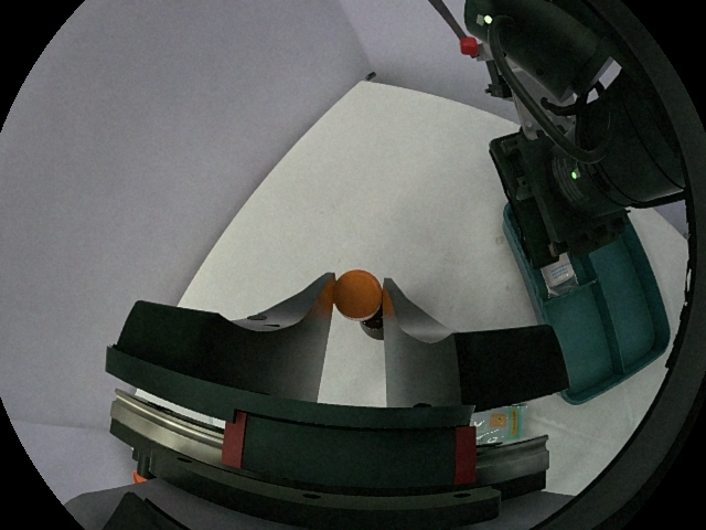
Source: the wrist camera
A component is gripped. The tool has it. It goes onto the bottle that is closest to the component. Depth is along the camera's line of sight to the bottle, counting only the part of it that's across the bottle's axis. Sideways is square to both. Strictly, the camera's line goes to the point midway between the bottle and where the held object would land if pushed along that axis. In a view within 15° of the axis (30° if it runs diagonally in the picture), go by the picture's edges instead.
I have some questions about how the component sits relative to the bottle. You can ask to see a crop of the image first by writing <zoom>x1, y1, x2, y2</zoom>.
<zoom>310, 260, 430, 380</zoom>
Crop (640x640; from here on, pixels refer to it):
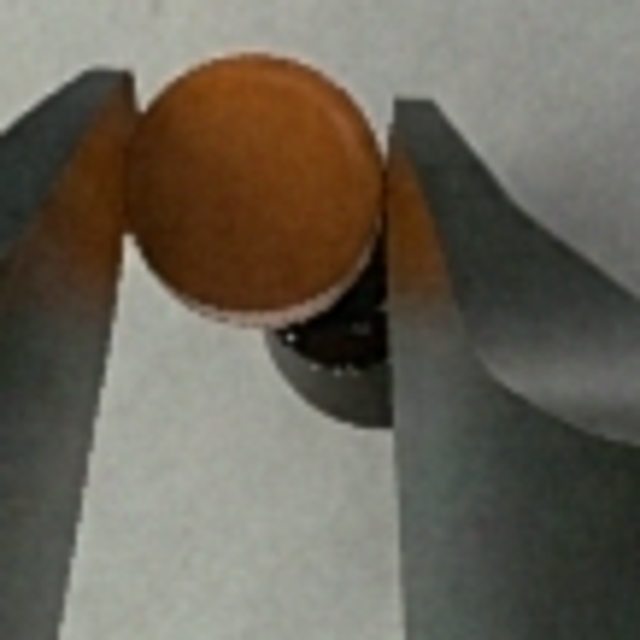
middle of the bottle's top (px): (316, 254)
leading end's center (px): (256, 203)
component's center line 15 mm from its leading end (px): (251, 182)
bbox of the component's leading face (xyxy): [132, 83, 380, 328]
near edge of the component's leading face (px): (365, 264)
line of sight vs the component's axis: 9°
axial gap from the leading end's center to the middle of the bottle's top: 29.0 mm
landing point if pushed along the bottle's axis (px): (335, 246)

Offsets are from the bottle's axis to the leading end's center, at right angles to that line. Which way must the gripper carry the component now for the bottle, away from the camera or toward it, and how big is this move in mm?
Away from the camera, 2.0 mm.

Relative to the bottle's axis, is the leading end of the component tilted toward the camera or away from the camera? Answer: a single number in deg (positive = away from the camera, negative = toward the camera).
19
